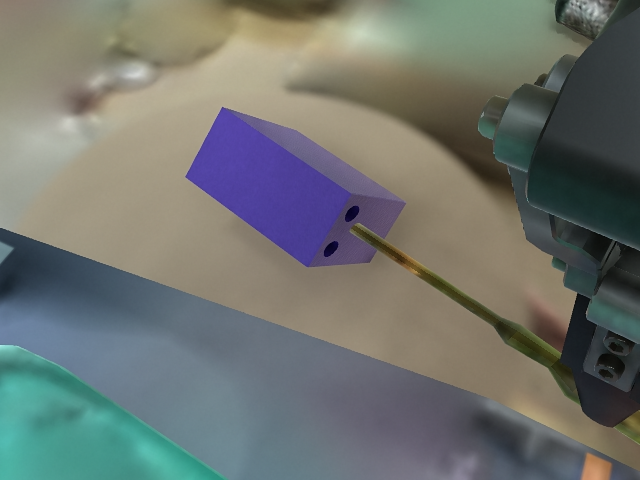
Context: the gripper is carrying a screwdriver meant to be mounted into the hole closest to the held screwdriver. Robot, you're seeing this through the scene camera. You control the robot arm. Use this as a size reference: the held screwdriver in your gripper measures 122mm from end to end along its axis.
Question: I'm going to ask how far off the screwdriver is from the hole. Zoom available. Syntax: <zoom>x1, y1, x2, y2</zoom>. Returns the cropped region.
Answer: <zoom>310, 190, 440, 320</zoom>
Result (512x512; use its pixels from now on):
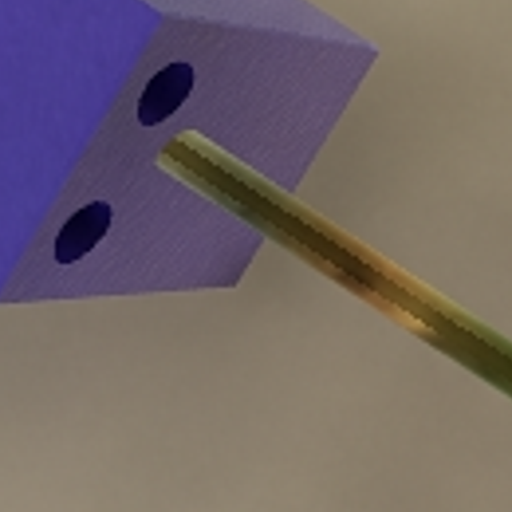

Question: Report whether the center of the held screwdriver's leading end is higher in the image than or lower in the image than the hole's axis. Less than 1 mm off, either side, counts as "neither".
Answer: Lower

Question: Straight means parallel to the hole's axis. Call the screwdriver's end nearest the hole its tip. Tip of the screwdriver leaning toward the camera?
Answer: Yes

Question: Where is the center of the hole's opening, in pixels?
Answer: [165, 93]

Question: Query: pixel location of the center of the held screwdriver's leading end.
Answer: [171, 145]

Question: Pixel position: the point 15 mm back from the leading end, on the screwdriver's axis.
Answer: [346, 262]

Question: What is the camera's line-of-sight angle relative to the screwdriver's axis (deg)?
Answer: 78

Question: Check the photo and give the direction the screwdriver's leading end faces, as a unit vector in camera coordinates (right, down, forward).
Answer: [-0.80, -0.55, 0.24]

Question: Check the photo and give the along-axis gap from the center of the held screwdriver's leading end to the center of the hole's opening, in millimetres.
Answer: 3

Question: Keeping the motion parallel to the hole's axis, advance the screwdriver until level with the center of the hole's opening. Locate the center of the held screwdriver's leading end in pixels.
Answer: [135, 120]
